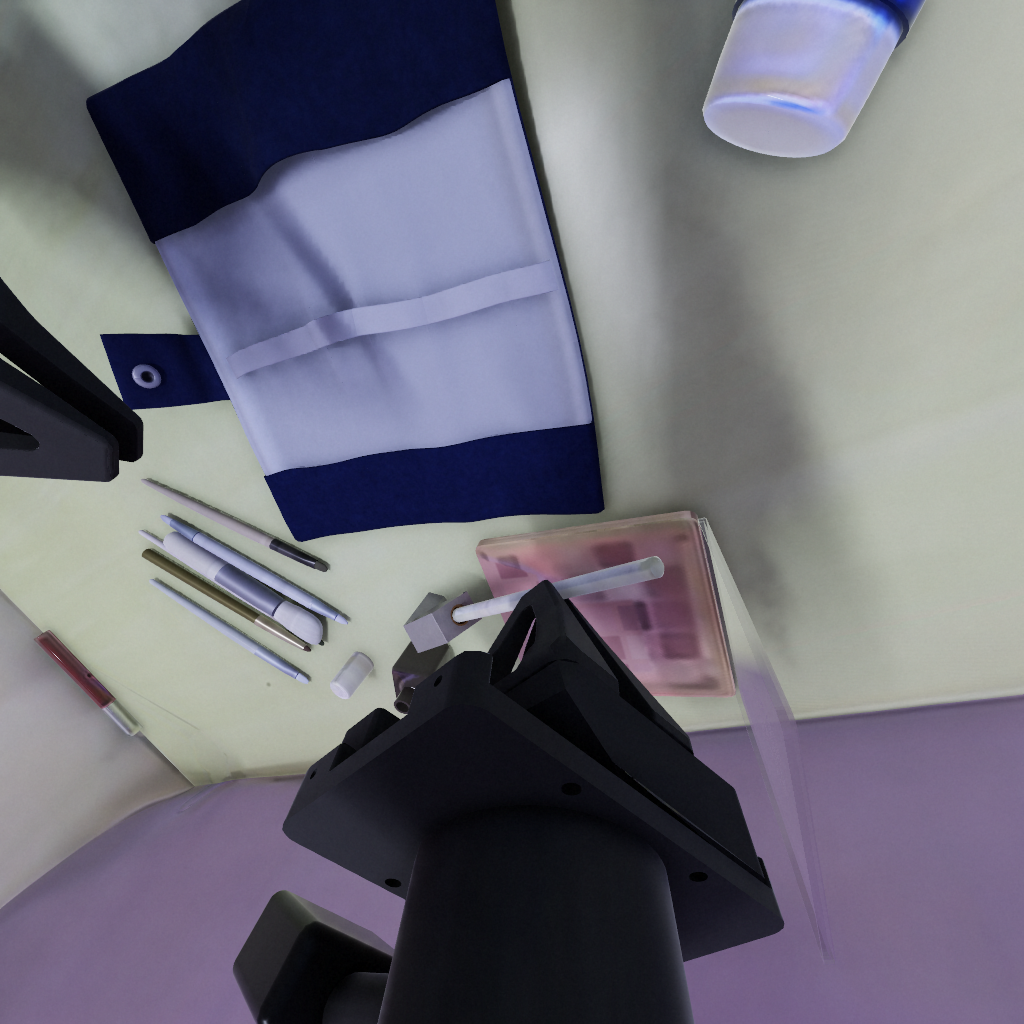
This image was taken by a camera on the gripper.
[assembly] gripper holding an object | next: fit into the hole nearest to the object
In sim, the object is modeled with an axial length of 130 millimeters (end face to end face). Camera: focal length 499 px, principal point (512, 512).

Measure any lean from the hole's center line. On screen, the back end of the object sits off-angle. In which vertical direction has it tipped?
Down
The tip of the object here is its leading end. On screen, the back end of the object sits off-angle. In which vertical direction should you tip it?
Up
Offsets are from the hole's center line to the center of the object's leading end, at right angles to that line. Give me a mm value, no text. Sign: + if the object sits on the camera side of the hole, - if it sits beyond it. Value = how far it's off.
2
